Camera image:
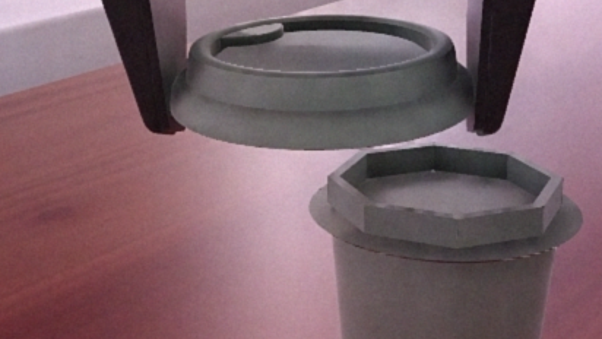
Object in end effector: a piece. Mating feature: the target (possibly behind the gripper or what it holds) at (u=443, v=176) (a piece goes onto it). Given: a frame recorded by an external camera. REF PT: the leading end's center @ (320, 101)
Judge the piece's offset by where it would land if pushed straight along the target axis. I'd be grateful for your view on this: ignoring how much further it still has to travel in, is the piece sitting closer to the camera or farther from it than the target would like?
closer
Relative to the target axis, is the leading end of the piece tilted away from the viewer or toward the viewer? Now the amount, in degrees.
1° away
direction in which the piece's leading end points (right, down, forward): [0.05, 0.95, 0.30]
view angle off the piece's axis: 73°
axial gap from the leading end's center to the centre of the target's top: 13.9 mm
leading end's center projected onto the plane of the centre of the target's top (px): (320, 210)
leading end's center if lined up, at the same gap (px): (447, 74)
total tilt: 2°
